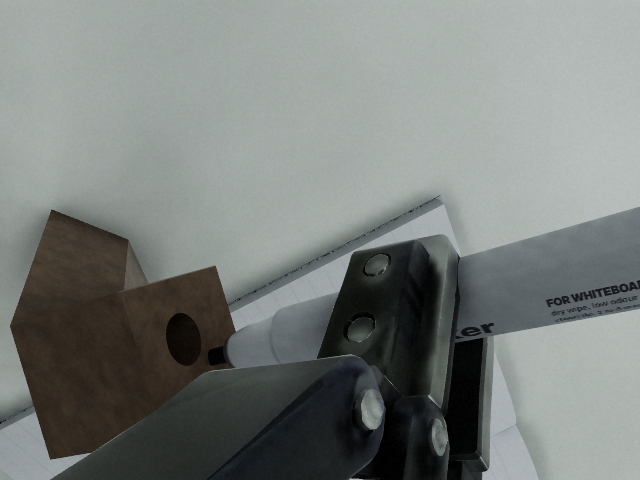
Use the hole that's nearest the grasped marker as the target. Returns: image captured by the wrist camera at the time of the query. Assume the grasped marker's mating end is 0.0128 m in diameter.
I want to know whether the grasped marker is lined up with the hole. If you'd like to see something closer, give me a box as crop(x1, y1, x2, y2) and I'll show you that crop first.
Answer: crop(100, 200, 350, 450)
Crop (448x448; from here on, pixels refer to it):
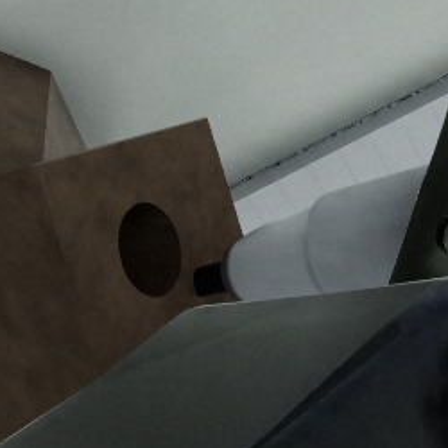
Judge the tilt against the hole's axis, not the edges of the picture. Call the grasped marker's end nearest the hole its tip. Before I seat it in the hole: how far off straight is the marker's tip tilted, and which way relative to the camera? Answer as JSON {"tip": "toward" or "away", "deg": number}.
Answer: {"tip": "away", "deg": 6}
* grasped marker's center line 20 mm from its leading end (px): [300, 259]
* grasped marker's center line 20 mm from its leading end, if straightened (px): [308, 256]
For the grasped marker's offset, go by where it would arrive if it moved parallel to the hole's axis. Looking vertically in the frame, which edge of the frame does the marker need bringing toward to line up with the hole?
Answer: The top edge
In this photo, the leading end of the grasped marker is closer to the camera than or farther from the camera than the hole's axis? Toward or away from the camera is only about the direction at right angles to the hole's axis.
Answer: farther
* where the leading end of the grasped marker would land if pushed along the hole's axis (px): [191, 284]
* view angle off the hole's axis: 52°
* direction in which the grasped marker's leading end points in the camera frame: [-0.84, 0.28, 0.48]
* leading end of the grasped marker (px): [196, 283]
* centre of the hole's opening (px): [151, 249]
